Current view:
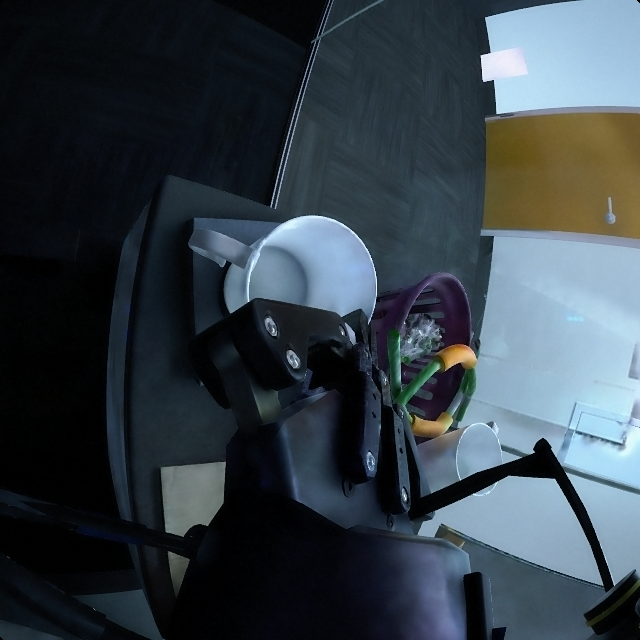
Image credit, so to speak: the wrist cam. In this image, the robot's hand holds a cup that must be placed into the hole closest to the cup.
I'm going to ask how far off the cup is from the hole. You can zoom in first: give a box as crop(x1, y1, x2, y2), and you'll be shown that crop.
crop(150, 160, 400, 410)
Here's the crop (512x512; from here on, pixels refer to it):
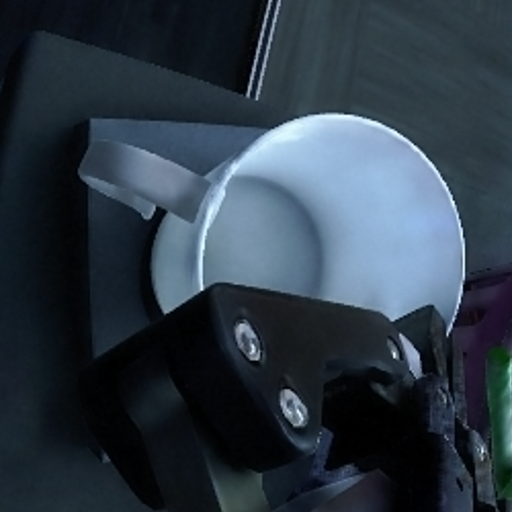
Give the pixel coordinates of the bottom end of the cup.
[237, 264]
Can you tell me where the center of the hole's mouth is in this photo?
[222, 271]
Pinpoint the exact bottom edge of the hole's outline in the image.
[208, 360]
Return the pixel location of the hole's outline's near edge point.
[139, 258]
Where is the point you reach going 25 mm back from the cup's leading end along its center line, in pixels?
[262, 264]
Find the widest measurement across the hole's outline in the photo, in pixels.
181
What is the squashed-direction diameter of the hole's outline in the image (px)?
154
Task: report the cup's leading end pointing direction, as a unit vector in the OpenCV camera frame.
[-0.48, -0.10, 0.87]
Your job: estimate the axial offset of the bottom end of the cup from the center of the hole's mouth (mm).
9.6
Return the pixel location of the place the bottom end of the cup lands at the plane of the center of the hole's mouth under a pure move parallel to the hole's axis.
[224, 262]
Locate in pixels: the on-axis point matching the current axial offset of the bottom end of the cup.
[235, 273]
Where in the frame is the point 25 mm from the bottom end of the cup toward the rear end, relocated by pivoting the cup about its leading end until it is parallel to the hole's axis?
[275, 270]
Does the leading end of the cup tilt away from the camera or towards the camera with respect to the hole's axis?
away
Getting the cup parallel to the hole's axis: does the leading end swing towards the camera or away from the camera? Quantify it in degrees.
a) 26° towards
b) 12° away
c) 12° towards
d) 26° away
c
